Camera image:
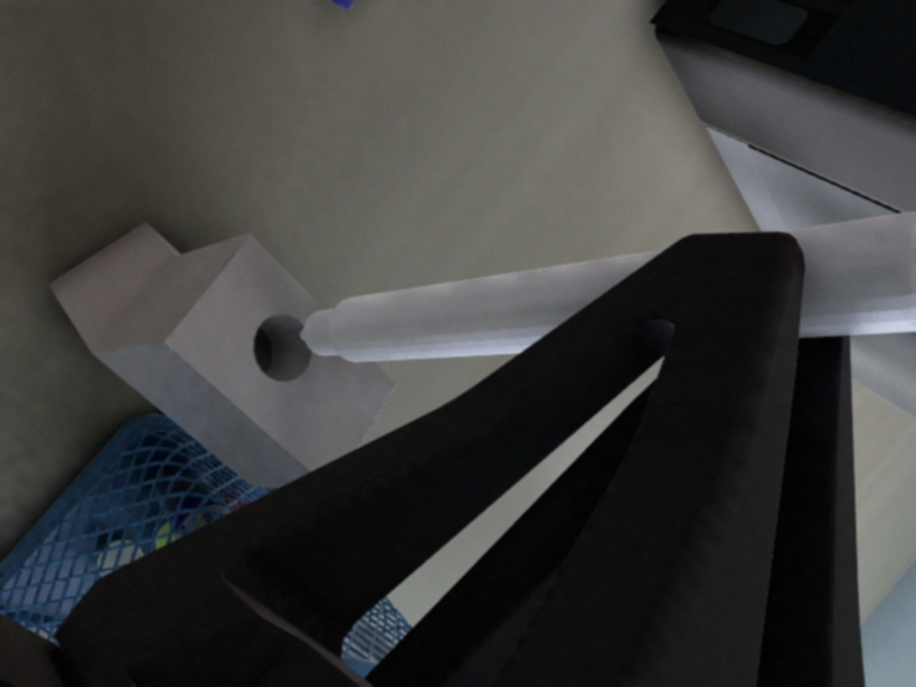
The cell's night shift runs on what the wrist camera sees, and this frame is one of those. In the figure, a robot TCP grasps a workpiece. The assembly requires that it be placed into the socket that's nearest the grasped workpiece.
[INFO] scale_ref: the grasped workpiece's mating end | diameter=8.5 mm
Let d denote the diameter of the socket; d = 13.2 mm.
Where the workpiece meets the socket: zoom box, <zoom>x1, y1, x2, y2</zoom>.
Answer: <zoom>230, 220, 440, 430</zoom>
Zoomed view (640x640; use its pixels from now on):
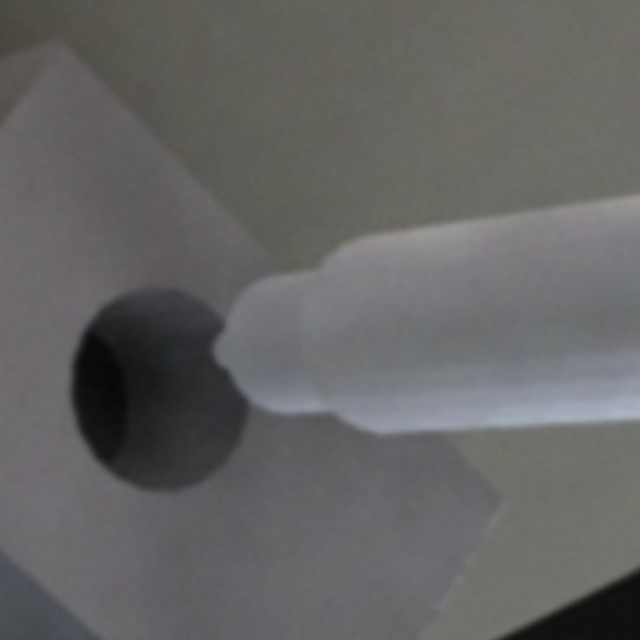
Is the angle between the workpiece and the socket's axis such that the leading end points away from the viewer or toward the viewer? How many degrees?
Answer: away, 2.4°
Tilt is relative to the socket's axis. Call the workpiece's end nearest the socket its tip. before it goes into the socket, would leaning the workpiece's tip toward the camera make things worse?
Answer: no
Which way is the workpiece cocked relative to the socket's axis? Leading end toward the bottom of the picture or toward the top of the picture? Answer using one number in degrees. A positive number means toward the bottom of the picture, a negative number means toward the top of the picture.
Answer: -1.2
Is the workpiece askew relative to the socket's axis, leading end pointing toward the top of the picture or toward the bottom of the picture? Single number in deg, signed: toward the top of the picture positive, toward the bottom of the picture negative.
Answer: 1.2
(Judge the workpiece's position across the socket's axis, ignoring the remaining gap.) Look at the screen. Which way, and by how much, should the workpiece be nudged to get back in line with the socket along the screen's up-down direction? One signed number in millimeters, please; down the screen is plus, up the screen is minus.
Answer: +1.9 mm
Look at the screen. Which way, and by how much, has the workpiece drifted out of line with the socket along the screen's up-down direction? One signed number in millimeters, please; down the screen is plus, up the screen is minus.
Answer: -1.9 mm
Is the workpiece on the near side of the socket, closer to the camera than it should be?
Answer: No
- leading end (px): [222, 351]
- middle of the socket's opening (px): [162, 389]
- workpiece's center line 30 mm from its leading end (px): [506, 321]
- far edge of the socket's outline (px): [249, 377]
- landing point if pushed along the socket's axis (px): [206, 353]
